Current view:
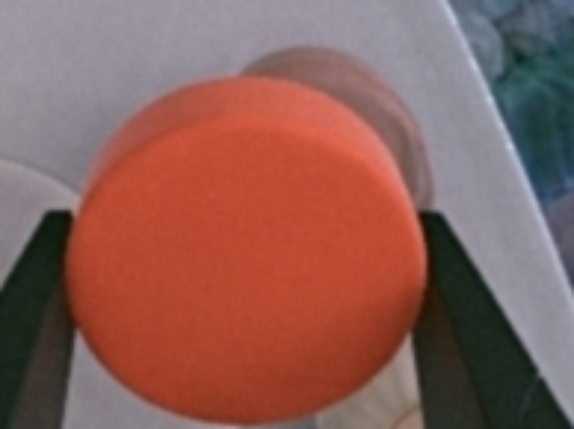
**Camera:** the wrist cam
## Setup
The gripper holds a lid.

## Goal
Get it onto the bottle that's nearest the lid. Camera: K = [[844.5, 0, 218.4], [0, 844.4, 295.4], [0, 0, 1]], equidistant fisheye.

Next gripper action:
Swing the lid's back end 5 degrees left and 10 degrees towards the camera, pivoting on its leading end. Move the lid 12.4 mm right and 1.2 mm away from the camera. Then slide it straight on.
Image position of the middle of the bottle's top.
(313, 200)
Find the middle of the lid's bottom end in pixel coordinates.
(244, 235)
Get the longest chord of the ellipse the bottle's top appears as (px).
241
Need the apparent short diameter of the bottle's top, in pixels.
229
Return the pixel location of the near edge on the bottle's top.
(320, 79)
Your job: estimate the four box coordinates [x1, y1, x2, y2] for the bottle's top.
[192, 80, 433, 312]
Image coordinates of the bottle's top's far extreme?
(306, 312)
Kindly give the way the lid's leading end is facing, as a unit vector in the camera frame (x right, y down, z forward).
[0.00, -0.53, 0.84]
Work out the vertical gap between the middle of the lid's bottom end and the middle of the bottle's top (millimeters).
28.0
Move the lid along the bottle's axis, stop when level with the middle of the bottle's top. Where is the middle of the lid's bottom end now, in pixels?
(251, 191)
